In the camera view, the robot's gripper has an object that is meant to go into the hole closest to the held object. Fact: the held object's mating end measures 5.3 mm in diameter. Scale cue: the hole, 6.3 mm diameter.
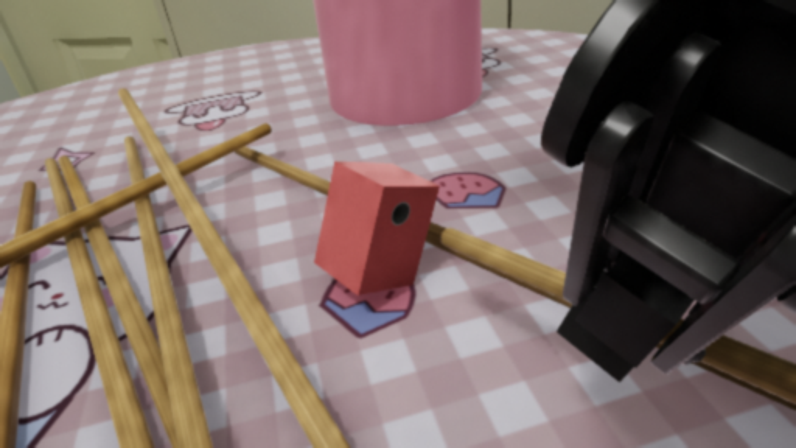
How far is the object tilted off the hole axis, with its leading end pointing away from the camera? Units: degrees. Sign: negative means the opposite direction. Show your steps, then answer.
If it were straight, the object would be seen about 55° from end-on
It's seen about 52° from end-on
Its back end leans 55 - 52 = 3° toward the camera, so its leading end points away from the camera
Answer: 3
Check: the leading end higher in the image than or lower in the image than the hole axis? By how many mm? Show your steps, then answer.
Leading end at (445, 235), hole at (400, 213)
Gap along the axis ≈ 17.2 mm
Pushed straight in, it lands at (401, 212)
Its miss has a component of 1.9 px up in the image
Scale that way ≈ 3.51 px/mm
Offset = 1.9 / 3.51 = 0.5 mm
Answer: higher, 0.5 mm
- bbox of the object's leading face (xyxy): [438, 226, 452, 245]
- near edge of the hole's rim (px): (394, 210)
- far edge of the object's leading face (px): (450, 238)
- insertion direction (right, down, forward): [-0.66, -0.37, 0.65]
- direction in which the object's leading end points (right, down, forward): [-0.67, -0.29, 0.68]
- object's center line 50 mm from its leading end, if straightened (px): (622, 331)
